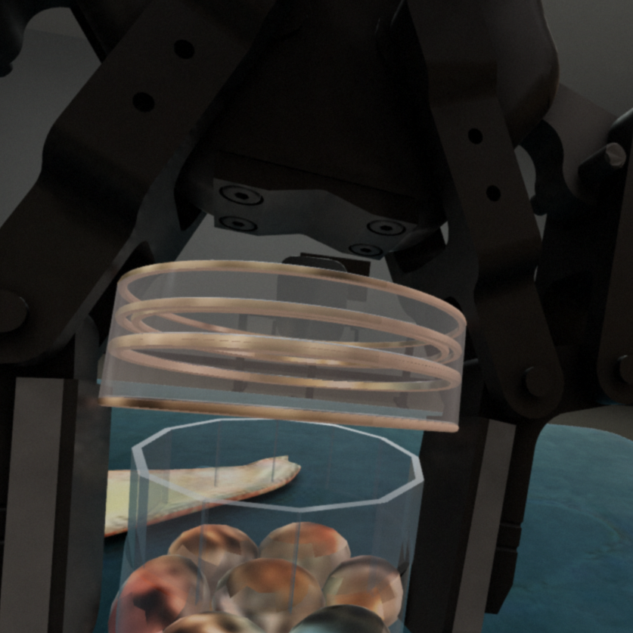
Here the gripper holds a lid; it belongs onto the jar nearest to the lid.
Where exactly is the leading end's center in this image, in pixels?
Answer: (288, 419)
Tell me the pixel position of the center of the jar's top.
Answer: (286, 452)
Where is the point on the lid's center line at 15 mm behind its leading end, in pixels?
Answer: (297, 329)
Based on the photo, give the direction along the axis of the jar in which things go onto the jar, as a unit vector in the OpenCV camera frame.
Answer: [-0.12, 0.98, 0.15]
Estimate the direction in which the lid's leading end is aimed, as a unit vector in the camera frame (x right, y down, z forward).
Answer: [-0.08, 0.99, -0.09]
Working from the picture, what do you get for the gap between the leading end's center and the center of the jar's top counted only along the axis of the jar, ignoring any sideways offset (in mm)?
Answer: 7 mm
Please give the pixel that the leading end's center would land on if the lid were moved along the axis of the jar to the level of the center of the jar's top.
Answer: (284, 461)
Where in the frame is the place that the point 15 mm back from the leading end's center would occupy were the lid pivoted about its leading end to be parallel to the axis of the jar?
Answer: (297, 328)
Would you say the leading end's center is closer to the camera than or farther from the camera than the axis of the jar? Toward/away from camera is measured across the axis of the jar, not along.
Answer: Closer
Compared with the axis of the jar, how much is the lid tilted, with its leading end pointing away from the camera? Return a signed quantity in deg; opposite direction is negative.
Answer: -14.0
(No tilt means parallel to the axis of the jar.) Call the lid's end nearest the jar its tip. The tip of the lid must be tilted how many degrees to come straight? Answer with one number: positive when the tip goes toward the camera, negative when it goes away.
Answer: -14.0°
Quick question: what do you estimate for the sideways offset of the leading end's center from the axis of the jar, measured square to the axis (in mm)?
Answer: 5 mm
